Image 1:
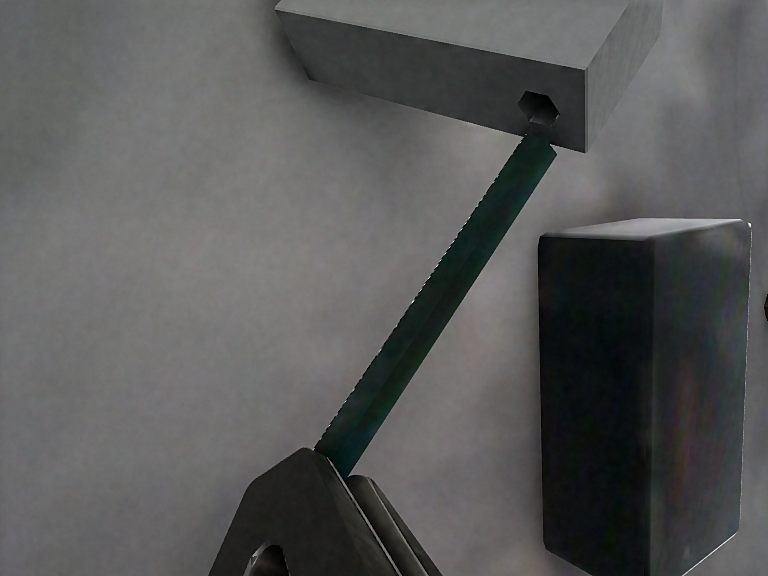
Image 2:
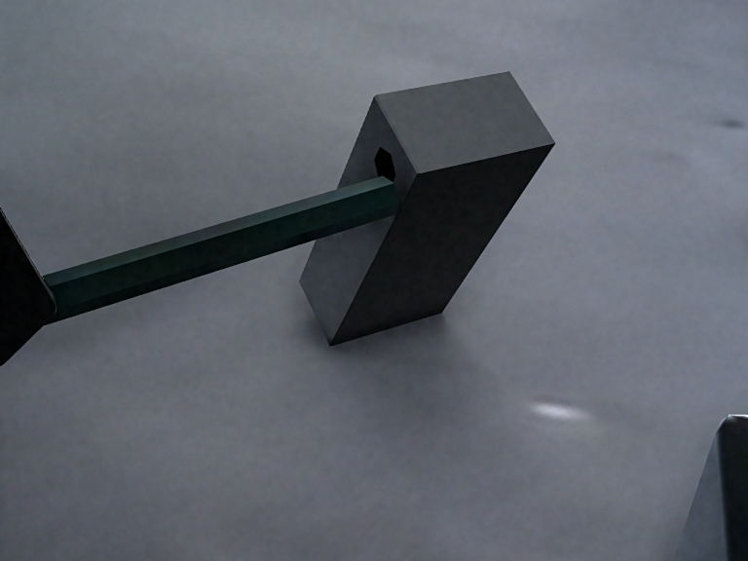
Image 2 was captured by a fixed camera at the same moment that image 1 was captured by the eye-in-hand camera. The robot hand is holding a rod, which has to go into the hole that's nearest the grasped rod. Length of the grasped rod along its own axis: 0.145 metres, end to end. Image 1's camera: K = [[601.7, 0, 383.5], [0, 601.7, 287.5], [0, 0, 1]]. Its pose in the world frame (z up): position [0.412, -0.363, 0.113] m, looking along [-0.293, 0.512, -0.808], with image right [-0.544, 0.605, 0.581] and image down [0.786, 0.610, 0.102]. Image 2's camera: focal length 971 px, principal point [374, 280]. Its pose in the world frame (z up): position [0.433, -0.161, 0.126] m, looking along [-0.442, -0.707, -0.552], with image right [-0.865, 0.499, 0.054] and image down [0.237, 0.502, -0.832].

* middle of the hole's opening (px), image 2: [384, 167]
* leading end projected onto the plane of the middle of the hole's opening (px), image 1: [545, 137]
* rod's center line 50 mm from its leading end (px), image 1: [393, 366]

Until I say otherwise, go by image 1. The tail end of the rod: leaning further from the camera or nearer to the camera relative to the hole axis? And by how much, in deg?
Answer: further, 3°
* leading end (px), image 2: [388, 195]
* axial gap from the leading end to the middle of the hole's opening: 2.9 mm
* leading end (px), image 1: [538, 148]
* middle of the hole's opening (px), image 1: [538, 108]
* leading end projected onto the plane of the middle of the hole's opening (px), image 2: [401, 192]

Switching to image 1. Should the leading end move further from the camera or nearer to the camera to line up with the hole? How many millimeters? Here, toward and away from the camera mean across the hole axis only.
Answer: nearer, 5.9 mm

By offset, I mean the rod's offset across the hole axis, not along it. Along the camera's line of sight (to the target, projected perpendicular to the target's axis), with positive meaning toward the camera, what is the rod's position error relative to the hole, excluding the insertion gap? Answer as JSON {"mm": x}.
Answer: {"mm": -5.9}
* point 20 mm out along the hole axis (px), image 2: [295, 186]
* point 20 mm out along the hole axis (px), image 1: [483, 189]
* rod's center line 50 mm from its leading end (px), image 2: [146, 269]

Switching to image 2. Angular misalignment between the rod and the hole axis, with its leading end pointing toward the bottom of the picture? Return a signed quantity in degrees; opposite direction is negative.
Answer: -3

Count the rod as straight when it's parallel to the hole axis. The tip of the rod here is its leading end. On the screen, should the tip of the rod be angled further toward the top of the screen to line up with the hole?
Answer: No
